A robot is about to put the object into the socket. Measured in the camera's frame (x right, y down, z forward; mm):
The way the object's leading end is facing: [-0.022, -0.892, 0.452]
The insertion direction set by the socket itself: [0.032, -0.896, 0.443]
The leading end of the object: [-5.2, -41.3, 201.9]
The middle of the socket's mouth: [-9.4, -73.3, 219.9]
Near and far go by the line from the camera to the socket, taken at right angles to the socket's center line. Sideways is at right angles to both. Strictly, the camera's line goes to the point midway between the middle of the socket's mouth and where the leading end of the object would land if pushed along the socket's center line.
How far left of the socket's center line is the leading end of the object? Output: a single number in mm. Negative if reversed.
-5.2

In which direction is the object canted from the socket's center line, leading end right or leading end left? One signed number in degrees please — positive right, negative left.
-3

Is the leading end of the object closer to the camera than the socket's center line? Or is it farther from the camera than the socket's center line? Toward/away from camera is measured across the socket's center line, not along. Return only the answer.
Closer

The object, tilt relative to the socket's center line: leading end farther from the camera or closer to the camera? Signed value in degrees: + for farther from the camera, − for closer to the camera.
1
